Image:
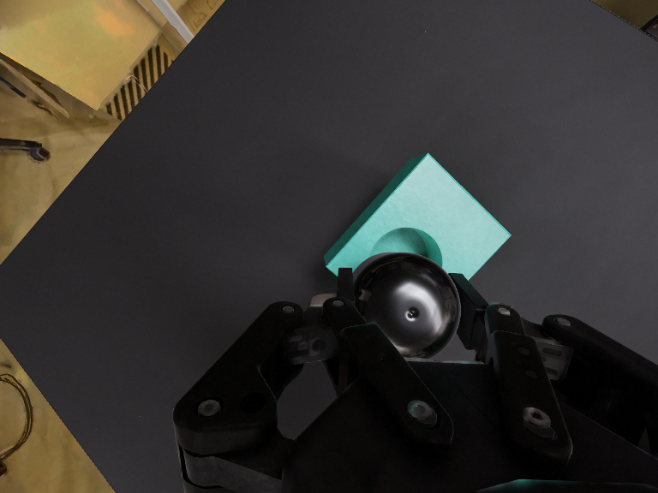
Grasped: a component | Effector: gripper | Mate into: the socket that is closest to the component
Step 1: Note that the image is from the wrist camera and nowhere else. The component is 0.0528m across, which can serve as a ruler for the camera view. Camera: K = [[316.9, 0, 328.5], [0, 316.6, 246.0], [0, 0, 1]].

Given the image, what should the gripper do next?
Tilt the component's tail end 4° right and 10° toward the bottom of the picture, pivoting on its leading end. Move the component 19.7 mm right and 10.5 mm toward the top of the picture. Then guide it straight in.
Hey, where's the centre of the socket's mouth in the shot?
(405, 265)
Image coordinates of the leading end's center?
(390, 297)
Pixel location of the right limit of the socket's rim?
(442, 264)
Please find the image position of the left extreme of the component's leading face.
(345, 297)
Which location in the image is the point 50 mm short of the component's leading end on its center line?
(410, 313)
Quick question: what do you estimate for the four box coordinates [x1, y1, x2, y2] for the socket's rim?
[367, 227, 442, 301]
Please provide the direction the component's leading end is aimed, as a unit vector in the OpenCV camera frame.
[0.03, 0.03, 1.00]
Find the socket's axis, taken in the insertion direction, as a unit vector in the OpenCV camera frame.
[-0.05, -0.15, 0.99]
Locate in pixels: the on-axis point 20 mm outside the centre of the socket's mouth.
(414, 271)
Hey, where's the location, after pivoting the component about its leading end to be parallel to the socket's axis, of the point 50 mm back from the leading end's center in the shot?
(419, 333)
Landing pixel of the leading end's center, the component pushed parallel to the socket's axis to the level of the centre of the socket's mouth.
(377, 279)
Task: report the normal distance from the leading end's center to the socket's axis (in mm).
22.3 mm
